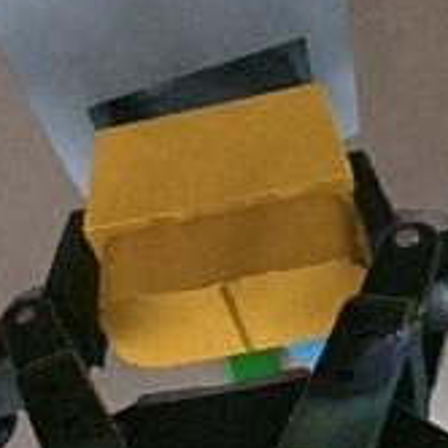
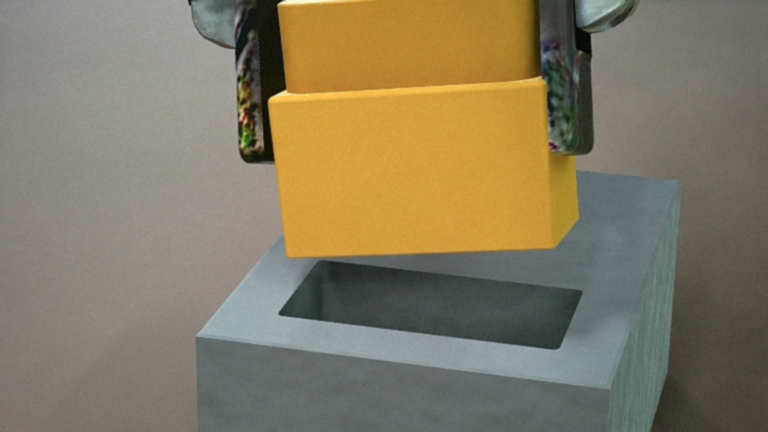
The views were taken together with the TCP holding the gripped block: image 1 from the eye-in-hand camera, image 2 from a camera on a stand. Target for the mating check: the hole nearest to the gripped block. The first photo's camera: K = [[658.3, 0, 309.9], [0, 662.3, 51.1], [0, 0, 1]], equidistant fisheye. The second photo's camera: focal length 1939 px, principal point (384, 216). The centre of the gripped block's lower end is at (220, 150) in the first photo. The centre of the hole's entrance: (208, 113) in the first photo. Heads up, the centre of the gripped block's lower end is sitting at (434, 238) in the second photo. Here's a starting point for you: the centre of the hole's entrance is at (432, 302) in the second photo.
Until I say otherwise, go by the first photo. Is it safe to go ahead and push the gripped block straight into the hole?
No. Swing the gripped block's back end 9 degrees to the right and 9 degrees away from the viewer, pivoting on its leading end. Then push it straight in.

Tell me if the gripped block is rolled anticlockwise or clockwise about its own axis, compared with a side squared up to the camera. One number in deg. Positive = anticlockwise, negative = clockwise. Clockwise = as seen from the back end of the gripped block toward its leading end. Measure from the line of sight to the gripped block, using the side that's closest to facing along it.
+10

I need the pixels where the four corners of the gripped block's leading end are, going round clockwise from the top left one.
(96, 130), (322, 80), (337, 167), (132, 211)

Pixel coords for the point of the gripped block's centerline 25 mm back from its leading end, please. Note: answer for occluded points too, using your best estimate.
(226, 215)

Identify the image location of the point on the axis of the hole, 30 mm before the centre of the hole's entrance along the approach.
(234, 189)

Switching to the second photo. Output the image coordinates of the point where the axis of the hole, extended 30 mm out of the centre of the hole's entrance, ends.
(435, 181)

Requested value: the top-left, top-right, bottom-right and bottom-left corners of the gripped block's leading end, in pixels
(284, 259), (326, 228), (580, 218), (554, 249)

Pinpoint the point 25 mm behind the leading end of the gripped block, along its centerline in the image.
(424, 131)

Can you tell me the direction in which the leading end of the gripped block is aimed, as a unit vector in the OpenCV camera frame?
[0.10, 0.98, 0.19]

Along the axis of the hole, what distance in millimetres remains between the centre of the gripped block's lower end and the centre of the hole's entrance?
16 mm

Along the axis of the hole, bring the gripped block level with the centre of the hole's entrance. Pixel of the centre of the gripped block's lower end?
(432, 301)

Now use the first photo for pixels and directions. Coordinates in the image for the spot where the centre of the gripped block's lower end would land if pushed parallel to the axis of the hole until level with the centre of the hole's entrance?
(208, 112)
